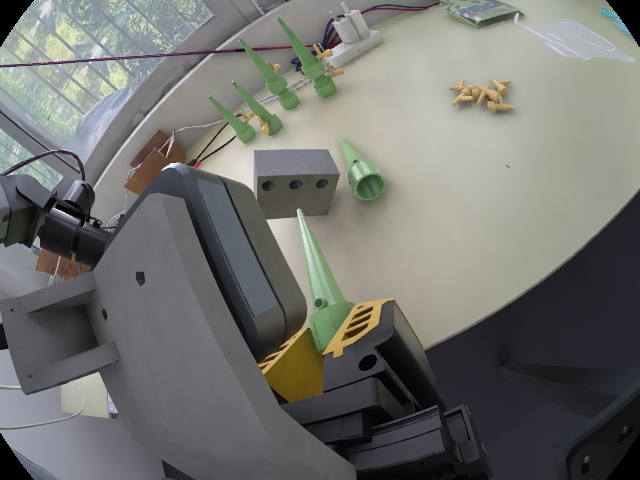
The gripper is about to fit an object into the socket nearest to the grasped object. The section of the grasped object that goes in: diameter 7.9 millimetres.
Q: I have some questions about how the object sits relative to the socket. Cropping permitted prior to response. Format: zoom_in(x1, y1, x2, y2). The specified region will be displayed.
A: zoom_in(250, 160, 350, 260)
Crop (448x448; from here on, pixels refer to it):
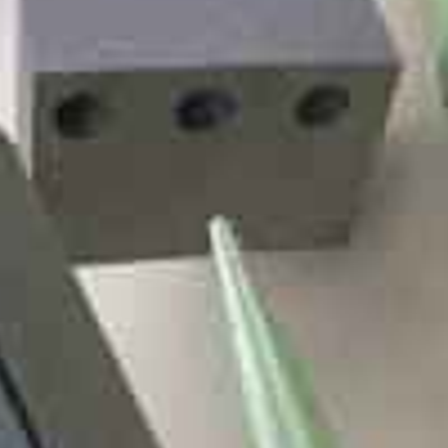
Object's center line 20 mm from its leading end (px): [247, 311]
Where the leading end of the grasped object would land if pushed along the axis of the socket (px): [190, 121]
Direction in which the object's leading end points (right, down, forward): [-0.28, -0.79, 0.55]
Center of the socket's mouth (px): [204, 110]
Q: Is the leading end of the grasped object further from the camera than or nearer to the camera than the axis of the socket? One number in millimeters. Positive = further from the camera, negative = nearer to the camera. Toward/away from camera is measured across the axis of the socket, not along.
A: 2
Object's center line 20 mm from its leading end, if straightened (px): [244, 311]
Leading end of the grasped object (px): [218, 221]
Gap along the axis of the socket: 26 mm
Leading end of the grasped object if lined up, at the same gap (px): [233, 209]
